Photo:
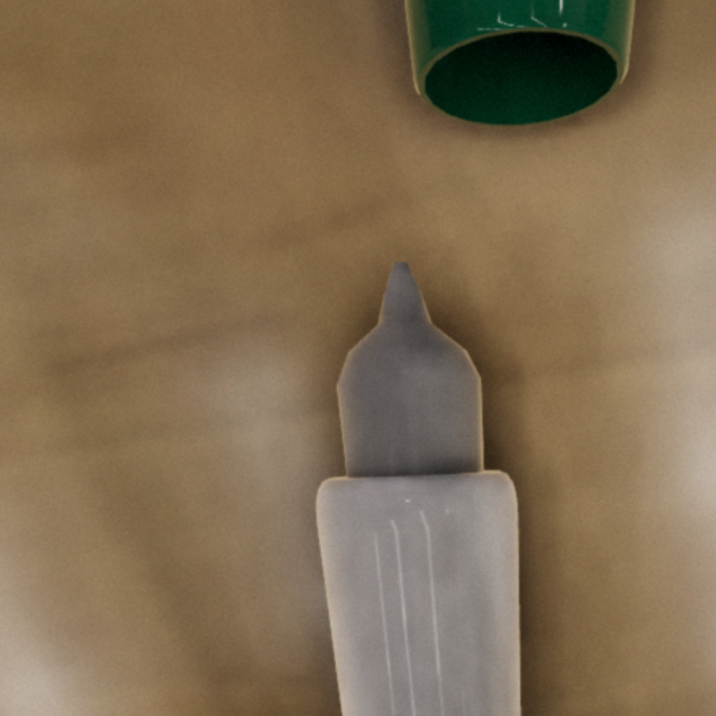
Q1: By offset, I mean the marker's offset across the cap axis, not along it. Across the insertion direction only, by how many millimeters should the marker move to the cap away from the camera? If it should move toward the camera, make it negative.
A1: +0.7 mm
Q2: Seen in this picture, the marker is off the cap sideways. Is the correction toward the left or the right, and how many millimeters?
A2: Toward the right, 9.4 mm
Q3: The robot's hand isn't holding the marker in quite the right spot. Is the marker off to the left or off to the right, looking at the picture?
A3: It's off to the left.
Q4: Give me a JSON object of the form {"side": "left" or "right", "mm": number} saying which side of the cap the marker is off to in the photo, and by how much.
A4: {"side": "left", "mm": 9.4}
